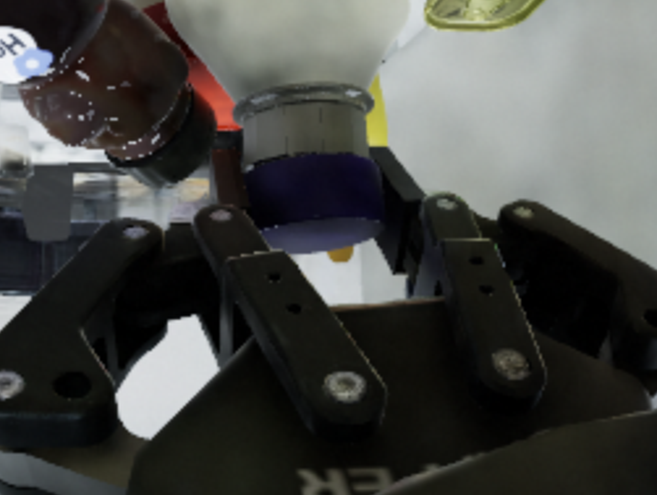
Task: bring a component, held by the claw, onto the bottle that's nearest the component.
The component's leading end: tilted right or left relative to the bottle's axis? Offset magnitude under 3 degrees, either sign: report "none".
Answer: none
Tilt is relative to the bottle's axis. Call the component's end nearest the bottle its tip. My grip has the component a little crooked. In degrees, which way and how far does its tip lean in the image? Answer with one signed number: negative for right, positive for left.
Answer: 2°
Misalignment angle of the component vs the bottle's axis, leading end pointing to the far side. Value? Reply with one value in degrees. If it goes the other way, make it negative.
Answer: 7
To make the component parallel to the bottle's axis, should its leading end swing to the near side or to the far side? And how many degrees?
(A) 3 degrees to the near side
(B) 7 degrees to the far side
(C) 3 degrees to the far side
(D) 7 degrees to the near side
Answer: D
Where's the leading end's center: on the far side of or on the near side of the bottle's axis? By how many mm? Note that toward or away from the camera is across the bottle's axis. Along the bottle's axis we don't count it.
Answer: Hard to tell from this view: probably between 5 mm to the near side and 9 mm to the far side. I'd look again from closer, or from another side.
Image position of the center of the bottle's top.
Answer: (307, 168)
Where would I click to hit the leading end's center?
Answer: (306, 179)
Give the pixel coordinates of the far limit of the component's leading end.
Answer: (308, 201)
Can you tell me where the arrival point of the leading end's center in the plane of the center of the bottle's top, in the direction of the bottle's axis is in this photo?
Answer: (306, 168)
